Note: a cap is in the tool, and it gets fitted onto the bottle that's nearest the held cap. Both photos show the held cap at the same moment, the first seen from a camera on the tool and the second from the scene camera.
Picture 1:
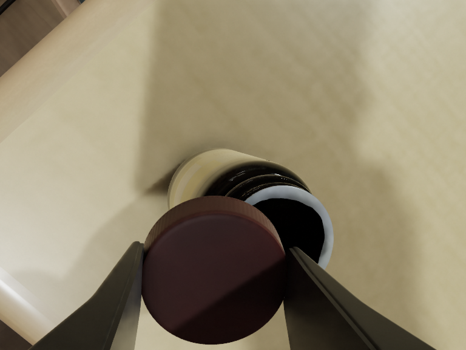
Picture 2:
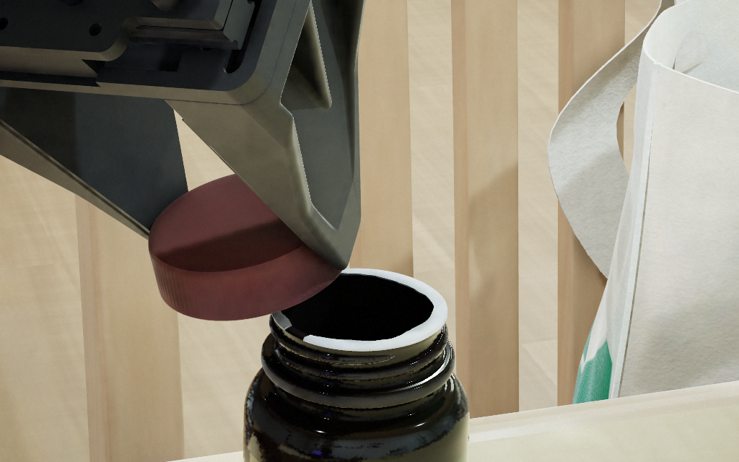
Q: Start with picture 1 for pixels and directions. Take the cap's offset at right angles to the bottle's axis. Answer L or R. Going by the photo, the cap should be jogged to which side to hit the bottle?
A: R
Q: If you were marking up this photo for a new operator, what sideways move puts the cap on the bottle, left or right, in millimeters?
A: Right, 22.7 mm
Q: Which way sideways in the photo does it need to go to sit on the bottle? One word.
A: right
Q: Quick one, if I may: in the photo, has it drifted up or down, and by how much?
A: Down, 2.5 mm
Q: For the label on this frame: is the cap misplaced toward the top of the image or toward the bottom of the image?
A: Bottom
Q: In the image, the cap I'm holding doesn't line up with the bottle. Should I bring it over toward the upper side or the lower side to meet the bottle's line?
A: upper
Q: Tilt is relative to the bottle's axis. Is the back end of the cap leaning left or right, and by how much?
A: Left, 9°
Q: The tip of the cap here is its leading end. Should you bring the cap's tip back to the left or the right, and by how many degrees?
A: The left, 9°
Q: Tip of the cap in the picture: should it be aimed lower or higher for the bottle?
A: lower
